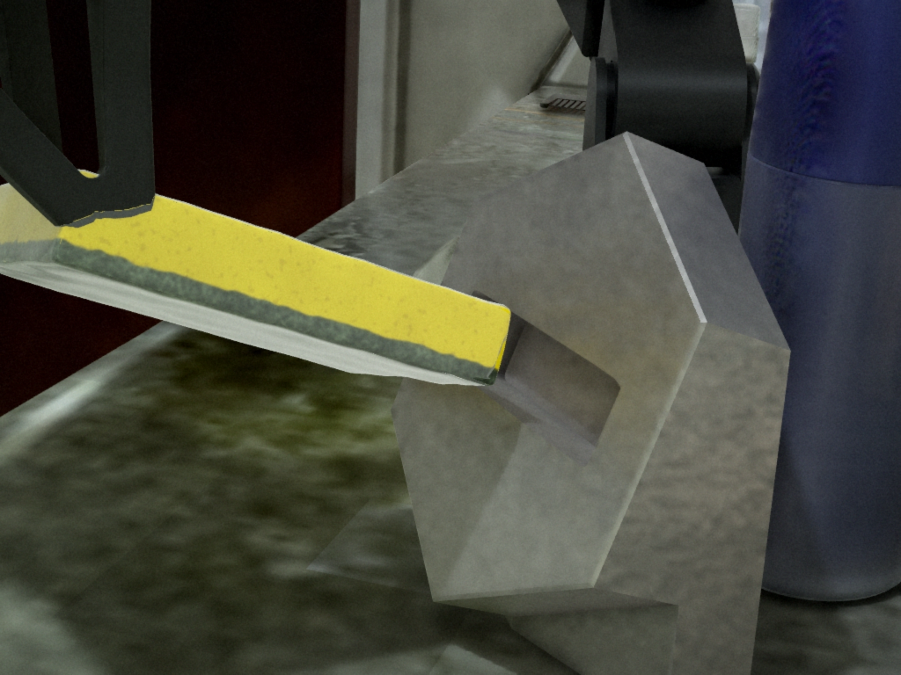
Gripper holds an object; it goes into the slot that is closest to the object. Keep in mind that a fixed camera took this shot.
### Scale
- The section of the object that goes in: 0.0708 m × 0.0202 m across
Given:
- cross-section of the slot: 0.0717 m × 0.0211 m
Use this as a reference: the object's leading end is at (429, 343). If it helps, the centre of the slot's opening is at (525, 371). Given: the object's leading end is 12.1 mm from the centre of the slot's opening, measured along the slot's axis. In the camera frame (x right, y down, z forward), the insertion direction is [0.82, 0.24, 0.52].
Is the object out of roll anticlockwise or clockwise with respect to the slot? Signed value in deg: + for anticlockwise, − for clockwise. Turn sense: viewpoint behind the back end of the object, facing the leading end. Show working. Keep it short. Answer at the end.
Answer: Across its leading end, its midline runs from (420, 382) to (438, 304)
Matched to the slot, that would run from (414, 380) to (444, 306)
So it's rolled about 17° anticlockwise
Final answer: +17
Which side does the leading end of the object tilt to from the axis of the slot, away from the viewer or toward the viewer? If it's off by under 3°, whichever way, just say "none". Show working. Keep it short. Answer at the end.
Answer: Leading end at (429, 343)
50 mm back along its center line: (250, 290)
If it were straight, that would be at (250, 291)
The difference has a component of 0.2 px away from the viewer
At about 1.75 px/mm, that's 0.2 / 1.75 = 0.1 mm
Its back end leans asin(0.1 / 50) = 0° that way
Final answer: none
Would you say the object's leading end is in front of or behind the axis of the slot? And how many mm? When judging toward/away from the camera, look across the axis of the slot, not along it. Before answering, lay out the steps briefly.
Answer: Leading end at (429, 343), slot at (525, 371)
Gap along the axis ≈ 12.1 mm
Pushed straight in, it lands at (468, 355)
Its miss has a component of 58.8 px away from the viewer
Scale that way ≈ 2.23 px/mm
Offset = 58.8 / 2.23 = 26.4 mm
Final answer: 26.4 mm behind
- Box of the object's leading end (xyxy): [353, 303, 518, 391]
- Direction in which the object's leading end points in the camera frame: [0.82, 0.25, 0.52]
